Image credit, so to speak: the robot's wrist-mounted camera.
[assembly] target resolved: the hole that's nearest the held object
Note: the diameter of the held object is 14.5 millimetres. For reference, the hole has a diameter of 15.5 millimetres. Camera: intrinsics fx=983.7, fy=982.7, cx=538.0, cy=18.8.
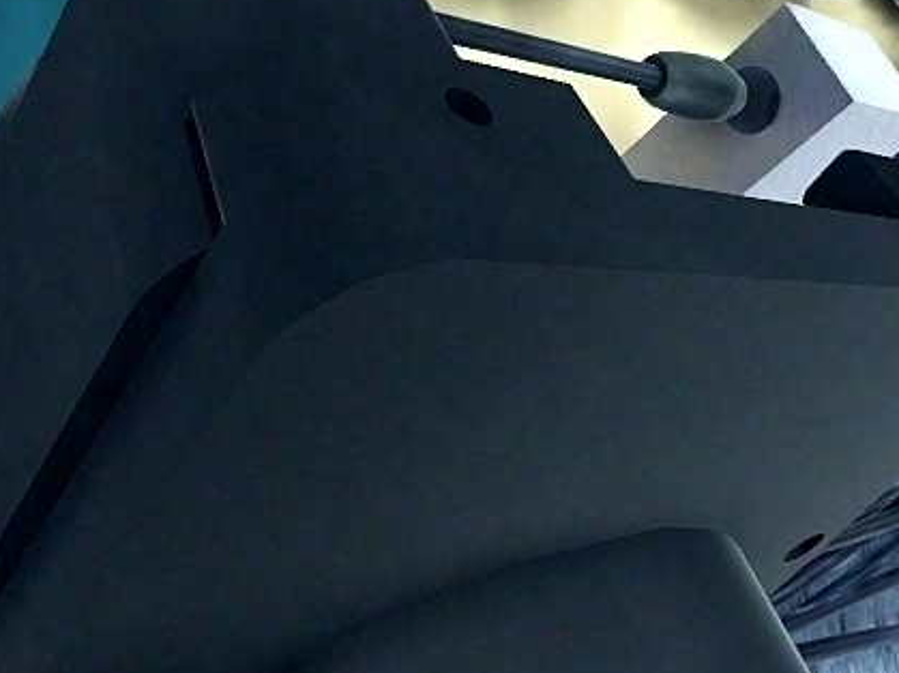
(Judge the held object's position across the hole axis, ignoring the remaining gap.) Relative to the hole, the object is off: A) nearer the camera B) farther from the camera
B
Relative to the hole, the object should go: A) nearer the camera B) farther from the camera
A
